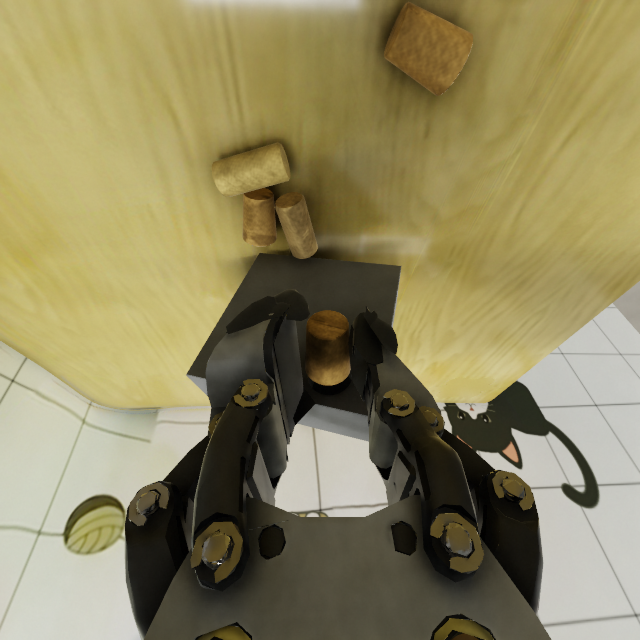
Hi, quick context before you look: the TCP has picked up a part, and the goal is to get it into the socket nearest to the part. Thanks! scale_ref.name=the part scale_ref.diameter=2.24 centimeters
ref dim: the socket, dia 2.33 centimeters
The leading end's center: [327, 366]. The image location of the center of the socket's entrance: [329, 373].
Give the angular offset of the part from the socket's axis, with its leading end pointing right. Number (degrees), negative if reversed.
-6
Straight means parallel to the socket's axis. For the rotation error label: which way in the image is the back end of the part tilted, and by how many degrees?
Right, 6°
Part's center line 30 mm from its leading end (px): [327, 324]
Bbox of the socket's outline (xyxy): [307, 354, 352, 395]
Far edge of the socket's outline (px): [325, 354]
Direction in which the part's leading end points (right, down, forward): [0.02, 0.70, 0.71]
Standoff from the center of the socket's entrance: 7.9 mm
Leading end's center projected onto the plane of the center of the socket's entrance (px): [329, 373]
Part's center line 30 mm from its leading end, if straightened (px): [320, 330]
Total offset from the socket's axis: 0.2 mm
